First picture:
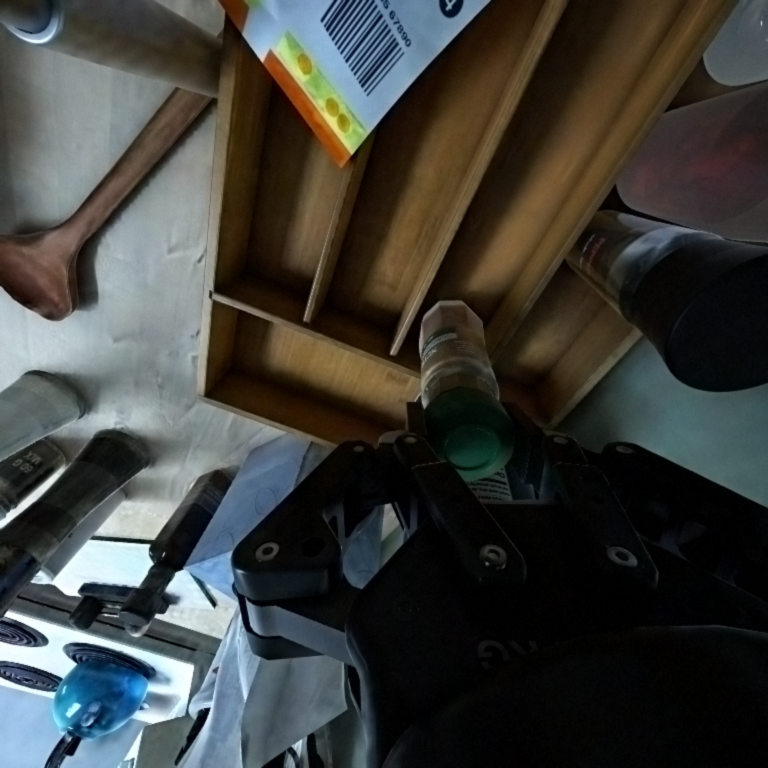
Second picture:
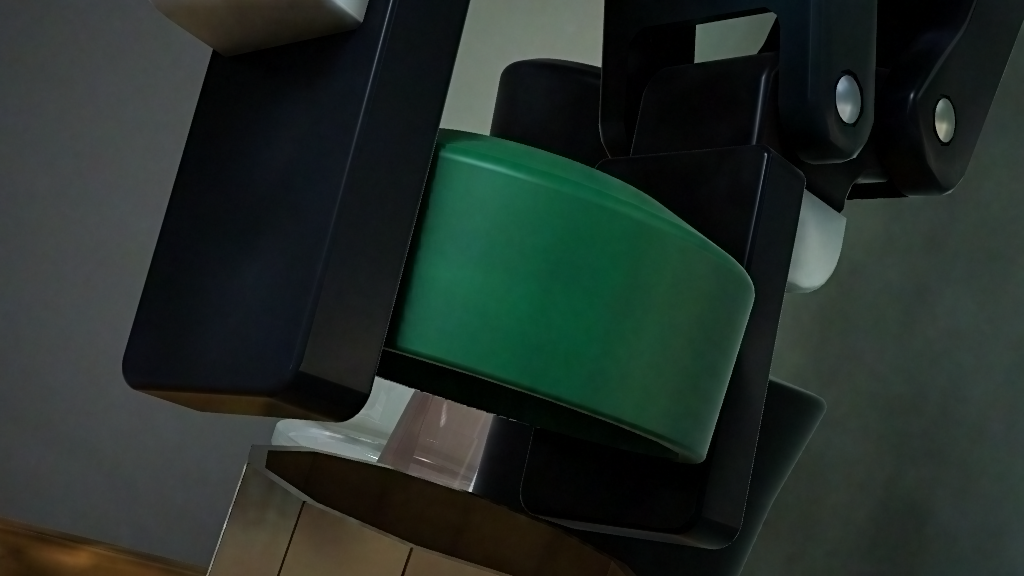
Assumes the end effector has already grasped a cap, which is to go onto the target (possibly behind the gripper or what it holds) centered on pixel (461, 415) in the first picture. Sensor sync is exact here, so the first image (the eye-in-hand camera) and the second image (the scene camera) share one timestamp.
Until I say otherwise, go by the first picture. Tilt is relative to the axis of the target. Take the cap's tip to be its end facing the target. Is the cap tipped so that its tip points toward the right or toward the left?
Its tip points toward the left.
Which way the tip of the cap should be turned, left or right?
It should be turned to the right.
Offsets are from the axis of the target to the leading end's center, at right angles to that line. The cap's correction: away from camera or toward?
Away from the camera.
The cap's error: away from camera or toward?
Toward the camera.
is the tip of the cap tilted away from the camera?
yes
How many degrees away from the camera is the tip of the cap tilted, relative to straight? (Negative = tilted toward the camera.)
6°
